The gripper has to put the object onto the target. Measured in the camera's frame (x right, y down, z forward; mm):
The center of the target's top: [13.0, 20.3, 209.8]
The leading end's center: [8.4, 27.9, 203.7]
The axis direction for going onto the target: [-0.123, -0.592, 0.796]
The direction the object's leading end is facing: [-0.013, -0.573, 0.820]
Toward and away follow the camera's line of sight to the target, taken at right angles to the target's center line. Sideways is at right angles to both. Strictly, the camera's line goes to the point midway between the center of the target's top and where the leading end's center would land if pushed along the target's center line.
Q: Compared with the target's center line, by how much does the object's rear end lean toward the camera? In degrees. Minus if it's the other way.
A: 3
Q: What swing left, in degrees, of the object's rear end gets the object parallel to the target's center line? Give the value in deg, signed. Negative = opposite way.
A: -6
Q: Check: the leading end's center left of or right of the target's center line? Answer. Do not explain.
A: left
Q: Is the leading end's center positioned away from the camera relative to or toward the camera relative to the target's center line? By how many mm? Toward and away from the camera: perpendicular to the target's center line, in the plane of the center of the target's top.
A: away, 1.2 mm
